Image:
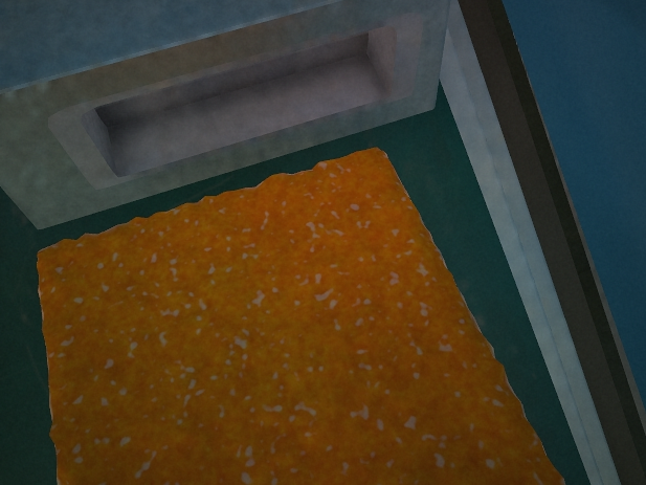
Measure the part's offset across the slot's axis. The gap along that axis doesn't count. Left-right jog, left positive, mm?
-13.5 mm
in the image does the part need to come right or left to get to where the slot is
right
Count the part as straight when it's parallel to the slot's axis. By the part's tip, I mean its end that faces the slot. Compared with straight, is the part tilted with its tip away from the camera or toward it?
It's tilted with its tip away from the camera.
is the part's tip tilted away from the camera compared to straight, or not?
yes
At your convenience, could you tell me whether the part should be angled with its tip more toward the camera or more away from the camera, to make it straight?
Toward
